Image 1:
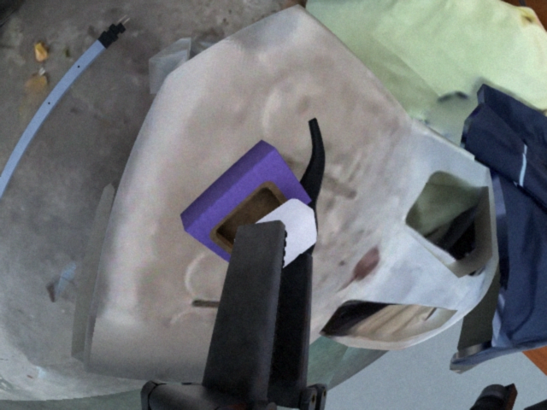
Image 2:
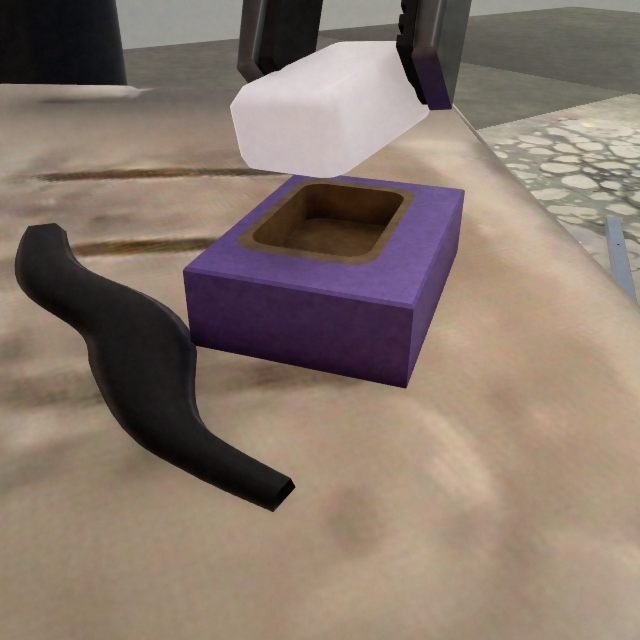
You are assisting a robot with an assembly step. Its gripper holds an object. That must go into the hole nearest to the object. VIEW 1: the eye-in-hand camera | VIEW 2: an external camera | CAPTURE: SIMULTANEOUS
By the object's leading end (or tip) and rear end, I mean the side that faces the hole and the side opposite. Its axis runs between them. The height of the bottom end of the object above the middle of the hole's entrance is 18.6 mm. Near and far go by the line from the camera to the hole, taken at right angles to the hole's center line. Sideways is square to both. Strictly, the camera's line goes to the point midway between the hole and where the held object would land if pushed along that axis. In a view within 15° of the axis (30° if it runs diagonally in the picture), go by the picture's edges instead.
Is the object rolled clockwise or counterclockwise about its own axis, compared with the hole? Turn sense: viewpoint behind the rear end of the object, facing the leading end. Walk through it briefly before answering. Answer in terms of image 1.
Across its leading end, its midline runs from [238, 253] to [298, 211]
Matched to the hole, that would run from [243, 259] to [295, 204]
So it's rolled about 17° clockwise
So: clockwise
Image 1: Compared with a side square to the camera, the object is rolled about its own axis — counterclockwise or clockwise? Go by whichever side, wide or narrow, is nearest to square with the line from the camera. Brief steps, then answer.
Across its leading end, its midline runs from [238, 253] to [298, 211]
Square to the camera, that would run from [243, 259] to [294, 204]
So it's rolled about 18° clockwise
So: clockwise
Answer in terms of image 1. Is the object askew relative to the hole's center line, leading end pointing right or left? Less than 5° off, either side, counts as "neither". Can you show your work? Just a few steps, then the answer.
Leading end at [269, 231]
10 mm back along its center line: [281, 242]
If it were straight, that would be at [278, 242]
The difference has a component of 2.4 px right
At about 2.06 px/mm, that's 2.4 / 2.06 = 1.2 mm
Its rear end leans asin(1.2 / 10) = 7° that way, so its leading end points left
So: left
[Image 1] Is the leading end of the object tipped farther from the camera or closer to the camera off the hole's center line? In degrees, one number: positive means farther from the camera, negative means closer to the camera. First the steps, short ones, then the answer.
Leading end at [269, 231]
10 mm back along its center line: [281, 242]
If it were straight, that would be at [278, 242]
The difference has a component of 1.6 px farther from the camera
At about 1.41 px/mm, that's 1.6 / 1.41 = 1.1 mm
Its rear end leans asin(1.1 / 10) = 6° that way, so its leading end points closer to the camera
So: -6
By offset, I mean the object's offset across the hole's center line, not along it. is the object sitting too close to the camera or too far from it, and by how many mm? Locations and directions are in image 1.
too close to the camera, 3.4 mm
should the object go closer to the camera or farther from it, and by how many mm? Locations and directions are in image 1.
farther from the camera, 3.4 mm
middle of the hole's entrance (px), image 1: [252, 222]
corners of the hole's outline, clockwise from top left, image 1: [212, 233], [266, 183], [289, 211], [240, 255]
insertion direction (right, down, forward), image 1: [-0.44, -0.46, 0.77]
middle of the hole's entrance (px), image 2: [333, 215]
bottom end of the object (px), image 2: [341, 142]
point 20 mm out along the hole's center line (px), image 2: [334, 129]
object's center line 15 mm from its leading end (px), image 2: [331, 69]
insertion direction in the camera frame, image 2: [0.00, 0.86, 0.52]
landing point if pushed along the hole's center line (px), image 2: [339, 223]
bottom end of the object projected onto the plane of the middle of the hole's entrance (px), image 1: [255, 214]
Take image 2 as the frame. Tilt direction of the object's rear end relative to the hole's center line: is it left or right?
left
